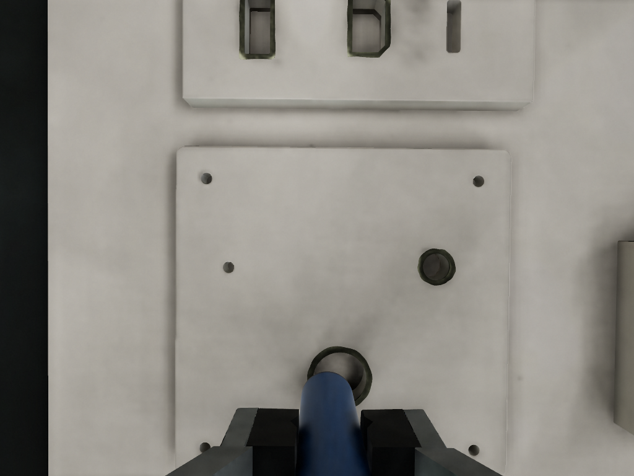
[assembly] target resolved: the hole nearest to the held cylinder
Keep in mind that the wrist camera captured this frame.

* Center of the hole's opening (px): (339, 379)
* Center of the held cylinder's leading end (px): (326, 396)
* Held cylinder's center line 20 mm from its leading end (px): (329, 432)
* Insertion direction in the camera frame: [0.00, -0.01, 1.00]
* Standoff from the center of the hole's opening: 8 mm
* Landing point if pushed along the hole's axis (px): (326, 385)
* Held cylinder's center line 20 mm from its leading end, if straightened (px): (329, 433)
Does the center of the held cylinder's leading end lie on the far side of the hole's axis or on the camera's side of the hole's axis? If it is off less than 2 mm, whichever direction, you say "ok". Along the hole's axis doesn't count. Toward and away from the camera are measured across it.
ok
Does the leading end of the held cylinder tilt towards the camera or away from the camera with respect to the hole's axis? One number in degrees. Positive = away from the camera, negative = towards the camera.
+1
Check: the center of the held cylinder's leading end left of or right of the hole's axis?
Left
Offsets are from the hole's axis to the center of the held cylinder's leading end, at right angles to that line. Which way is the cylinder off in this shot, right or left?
It's off to the left.
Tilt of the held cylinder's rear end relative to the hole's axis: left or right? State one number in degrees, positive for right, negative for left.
0
